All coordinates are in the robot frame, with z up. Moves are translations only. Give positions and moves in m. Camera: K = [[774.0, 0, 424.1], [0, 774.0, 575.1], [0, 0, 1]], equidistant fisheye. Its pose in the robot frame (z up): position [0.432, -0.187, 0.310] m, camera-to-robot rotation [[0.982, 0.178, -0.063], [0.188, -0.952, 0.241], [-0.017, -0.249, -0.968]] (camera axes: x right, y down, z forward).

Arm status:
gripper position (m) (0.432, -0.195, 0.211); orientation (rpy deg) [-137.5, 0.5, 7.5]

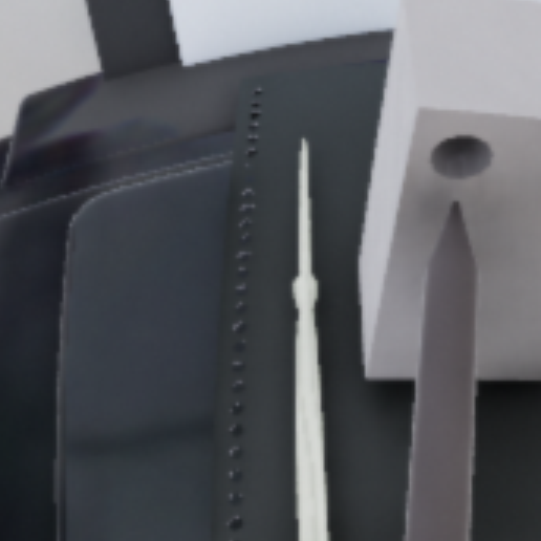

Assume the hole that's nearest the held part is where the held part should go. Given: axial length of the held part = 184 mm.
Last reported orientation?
[-137.5, 0.5, 7.5]

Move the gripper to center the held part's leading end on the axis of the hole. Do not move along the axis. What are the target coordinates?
(0.433, -0.195, 0.220)
